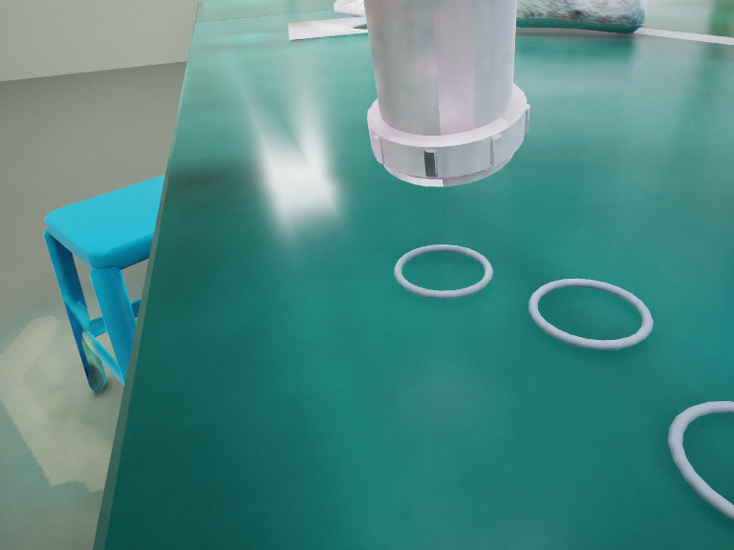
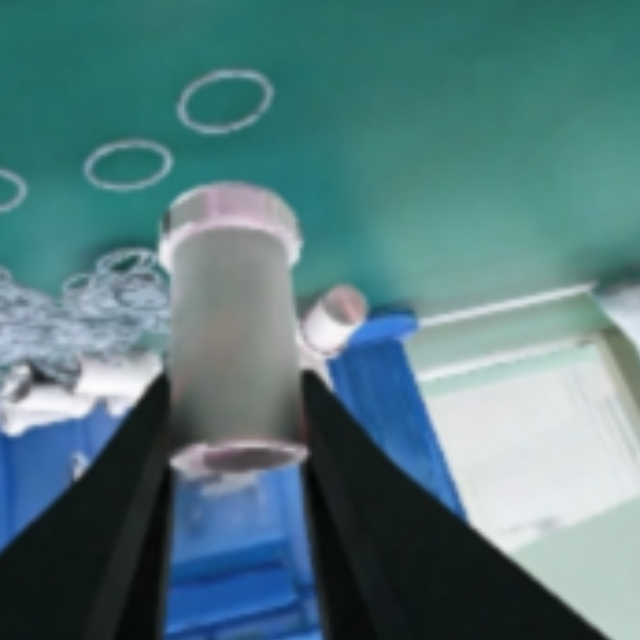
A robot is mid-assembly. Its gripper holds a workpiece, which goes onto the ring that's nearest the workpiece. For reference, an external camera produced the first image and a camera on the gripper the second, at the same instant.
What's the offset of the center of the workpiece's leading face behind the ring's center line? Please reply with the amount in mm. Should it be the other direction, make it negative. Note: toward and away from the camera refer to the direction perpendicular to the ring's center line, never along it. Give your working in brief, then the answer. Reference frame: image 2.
Image 2: leading end at (227, 216), ring at (225, 104)
Image 1: leading end at (446, 151), ring at (442, 267)
Let g be the gap along the axis, d the offset away from image 2's camera, and s the offset to the right in image 2
s ≈ -5.8 mm
In image 2 it looks 23.5 mm out along the axis: 0.81 g + 0.59 d + 0.01 s = 23.5
In image 1 it looks 0.5 mm across the axis (right is positive): 0.85 d - 0.53 s = 0.5
Solving: g = 31.3 mm, d = -3.0 mm
Final answer: -3.0
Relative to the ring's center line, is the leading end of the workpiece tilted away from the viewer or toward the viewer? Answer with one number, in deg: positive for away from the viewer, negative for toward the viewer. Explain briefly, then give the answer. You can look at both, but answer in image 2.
If it were straight, the workpiece would be seen about 65° from end-on
It's seen about 56° from end-on
Its tail end leans 65 - 56 = 9° toward the viewer, so its leading end points away from the viewer
Final answer: 9
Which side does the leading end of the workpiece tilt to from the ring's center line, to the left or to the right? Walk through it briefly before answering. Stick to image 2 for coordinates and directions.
Leading end at (227, 216)
50 mm back along its center line: (238, 458)
If it were straight, that would be at (284, 457)
The difference has a component of 42.9 px to the left
At about 5.64 px/mm, that's 42.9 / 5.64 = 7.6 mm
Its tail end leans asin(7.6 / 50) = 9° that way, so its leading end points to the right
Final answer: right
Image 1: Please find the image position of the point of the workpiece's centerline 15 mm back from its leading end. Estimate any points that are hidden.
(443, 79)
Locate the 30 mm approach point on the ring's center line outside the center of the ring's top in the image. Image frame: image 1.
(444, 148)
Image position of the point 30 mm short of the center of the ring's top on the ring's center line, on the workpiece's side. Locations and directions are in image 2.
(253, 210)
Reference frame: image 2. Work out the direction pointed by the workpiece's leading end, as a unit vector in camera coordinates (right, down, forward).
[-0.04, -0.83, 0.56]
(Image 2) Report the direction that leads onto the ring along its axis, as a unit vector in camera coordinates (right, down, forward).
[-0.21, -0.88, 0.43]
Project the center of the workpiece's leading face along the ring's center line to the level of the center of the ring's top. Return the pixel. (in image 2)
(200, 103)
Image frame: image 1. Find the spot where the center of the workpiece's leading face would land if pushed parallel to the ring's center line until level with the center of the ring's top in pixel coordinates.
(444, 281)
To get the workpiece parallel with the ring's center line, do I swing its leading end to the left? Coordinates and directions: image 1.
yes
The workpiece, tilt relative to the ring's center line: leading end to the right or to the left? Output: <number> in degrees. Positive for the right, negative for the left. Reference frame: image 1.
3
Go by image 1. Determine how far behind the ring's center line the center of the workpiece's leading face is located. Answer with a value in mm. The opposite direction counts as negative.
-6.5
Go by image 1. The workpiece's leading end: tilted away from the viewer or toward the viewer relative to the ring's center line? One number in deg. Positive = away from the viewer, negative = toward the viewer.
12
